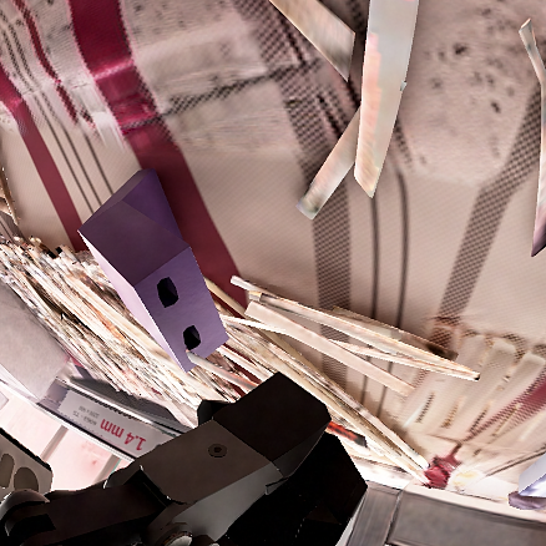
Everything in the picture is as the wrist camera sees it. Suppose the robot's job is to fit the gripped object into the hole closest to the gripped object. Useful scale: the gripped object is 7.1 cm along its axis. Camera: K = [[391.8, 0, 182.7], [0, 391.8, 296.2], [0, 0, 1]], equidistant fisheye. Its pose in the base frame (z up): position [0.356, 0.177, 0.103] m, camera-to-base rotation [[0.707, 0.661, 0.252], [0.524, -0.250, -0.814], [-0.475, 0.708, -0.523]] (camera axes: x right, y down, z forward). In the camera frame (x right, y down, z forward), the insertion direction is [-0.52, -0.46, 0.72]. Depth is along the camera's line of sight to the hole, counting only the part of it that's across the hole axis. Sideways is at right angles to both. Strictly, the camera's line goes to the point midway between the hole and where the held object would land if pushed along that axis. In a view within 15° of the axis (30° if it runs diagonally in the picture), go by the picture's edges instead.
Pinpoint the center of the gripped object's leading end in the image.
(189, 355)

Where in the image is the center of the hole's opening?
(191, 337)

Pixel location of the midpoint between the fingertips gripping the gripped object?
(308, 399)

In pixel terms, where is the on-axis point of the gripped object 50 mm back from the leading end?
(302, 412)

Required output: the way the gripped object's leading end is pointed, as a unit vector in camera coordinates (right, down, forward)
[-0.64, -0.23, 0.74]

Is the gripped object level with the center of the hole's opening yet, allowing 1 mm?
yes

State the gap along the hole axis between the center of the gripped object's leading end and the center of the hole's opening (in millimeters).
0.8 mm

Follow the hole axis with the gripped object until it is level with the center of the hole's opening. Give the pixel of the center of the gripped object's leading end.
(188, 354)

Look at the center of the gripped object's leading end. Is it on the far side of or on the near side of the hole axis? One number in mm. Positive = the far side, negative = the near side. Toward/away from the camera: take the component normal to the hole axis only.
5.3

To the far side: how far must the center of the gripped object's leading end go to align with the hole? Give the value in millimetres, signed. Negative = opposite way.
-5.3

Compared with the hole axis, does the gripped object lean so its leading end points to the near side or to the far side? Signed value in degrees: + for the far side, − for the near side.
5

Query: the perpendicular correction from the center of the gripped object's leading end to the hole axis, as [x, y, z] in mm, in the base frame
[-4.3, 4.9, -3.5]

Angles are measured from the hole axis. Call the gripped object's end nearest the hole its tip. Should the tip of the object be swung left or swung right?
It should be swung right.

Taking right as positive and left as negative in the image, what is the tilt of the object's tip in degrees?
-14°

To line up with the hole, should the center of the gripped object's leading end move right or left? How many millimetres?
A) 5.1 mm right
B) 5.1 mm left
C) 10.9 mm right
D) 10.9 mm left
A

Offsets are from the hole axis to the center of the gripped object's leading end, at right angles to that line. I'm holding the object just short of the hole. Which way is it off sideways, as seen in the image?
Left.

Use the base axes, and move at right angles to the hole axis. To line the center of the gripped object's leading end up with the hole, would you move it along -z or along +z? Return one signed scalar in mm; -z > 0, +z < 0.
3.5

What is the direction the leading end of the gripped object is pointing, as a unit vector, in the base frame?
[-0.42, -0.88, -0.24]

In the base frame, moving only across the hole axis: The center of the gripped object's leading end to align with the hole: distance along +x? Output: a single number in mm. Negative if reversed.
-4.3

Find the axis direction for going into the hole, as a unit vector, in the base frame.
[-0.49, -0.75, -0.45]
